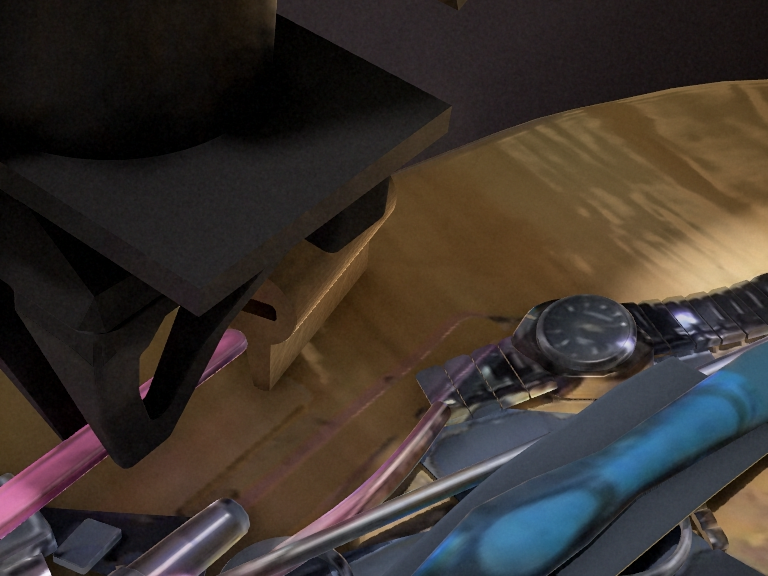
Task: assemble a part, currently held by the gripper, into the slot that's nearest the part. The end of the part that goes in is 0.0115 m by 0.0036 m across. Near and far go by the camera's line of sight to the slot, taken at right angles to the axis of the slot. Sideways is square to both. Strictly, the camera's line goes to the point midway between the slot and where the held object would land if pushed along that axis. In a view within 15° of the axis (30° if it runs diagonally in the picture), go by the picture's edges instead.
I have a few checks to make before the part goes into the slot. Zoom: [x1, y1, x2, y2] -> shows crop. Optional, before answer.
[210, 270, 320, 380]
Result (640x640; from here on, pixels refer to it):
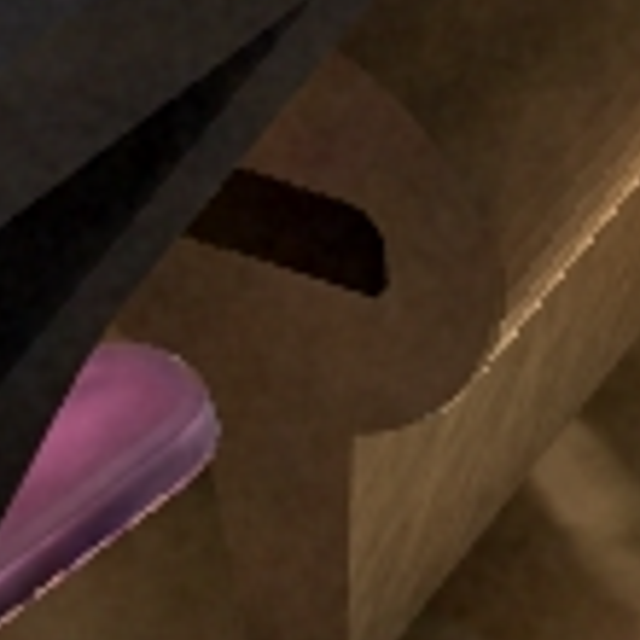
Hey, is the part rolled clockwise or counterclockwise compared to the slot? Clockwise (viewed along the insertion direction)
Counterclockwise
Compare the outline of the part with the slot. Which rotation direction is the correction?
Clockwise
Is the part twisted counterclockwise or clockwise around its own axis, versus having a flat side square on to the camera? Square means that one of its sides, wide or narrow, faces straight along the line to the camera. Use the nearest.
Clockwise
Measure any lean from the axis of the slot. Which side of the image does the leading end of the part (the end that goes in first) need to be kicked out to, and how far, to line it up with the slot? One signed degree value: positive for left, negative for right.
11°
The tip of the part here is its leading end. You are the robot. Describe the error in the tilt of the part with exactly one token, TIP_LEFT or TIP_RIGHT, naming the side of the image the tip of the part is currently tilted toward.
TIP_RIGHT
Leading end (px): [169, 368]
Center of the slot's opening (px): [251, 214]
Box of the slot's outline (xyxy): [117, 139, 388, 296]
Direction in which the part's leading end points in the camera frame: [0.60, -0.46, 0.65]
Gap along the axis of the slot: 0.0098 m
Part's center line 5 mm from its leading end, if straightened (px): [107, 441]
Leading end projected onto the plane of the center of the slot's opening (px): [289, 229]
